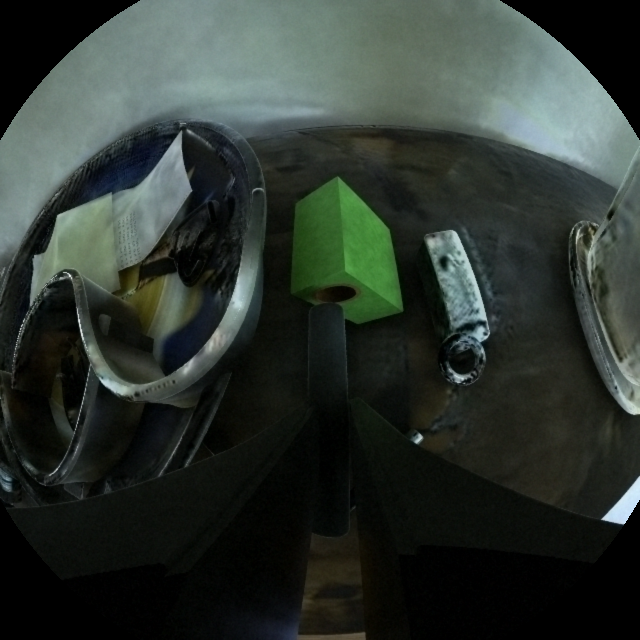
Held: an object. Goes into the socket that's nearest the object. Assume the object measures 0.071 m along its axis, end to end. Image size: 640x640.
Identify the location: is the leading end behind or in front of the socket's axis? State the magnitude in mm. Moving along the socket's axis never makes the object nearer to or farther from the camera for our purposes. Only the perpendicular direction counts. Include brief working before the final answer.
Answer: Leading end at (326, 307), socket at (336, 294)
Gap along the axis ≈ 5.8 mm
Pushed straight in, it lands at (325, 290)
Its miss has a component of 4.2 px toward the viewer
Scale that way ≈ 1.34 px/mm
Offset = 4.2 / 1.34 = 3.1 mm
Answer: in front, 3.1 mm
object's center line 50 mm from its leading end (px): (328, 470)
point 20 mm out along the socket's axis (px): (338, 352)
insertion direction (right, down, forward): [-0.01, -0.94, 0.35]
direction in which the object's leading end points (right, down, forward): [-0.01, -0.94, 0.35]
